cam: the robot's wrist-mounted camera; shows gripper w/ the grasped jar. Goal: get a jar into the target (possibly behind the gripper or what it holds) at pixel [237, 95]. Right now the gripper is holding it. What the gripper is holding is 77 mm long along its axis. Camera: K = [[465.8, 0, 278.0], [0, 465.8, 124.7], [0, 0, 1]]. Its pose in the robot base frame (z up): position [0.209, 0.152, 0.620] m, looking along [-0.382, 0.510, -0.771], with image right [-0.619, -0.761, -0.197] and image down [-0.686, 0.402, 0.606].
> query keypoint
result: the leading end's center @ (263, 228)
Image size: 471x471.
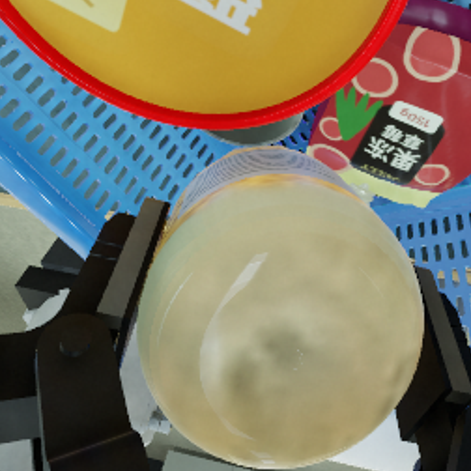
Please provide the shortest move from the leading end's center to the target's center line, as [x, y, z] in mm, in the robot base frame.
[21.1, 23.5, 0.0]

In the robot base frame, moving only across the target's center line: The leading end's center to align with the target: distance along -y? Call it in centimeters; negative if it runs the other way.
-2.3

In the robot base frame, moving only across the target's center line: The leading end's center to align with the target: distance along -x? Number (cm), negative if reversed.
-2.1

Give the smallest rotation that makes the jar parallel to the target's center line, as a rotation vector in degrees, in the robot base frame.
[-32, -14, 0]

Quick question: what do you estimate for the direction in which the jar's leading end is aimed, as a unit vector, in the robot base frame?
[-0.22, 0.53, -0.82]

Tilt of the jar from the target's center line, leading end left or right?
left

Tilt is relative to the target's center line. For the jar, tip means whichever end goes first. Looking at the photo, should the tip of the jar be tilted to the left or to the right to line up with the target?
To the right.

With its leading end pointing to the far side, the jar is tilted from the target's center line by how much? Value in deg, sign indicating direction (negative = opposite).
+35
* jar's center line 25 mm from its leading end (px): (269, 256)
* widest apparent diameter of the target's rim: 127 px
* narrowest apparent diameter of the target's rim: 100 px
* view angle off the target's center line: 38°
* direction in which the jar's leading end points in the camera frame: [-0.10, -0.13, 0.99]
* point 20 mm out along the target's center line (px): (226, 118)
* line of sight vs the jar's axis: 20°
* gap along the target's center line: 8.0 cm
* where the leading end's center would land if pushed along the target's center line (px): (298, 104)
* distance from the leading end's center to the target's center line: 3.2 cm
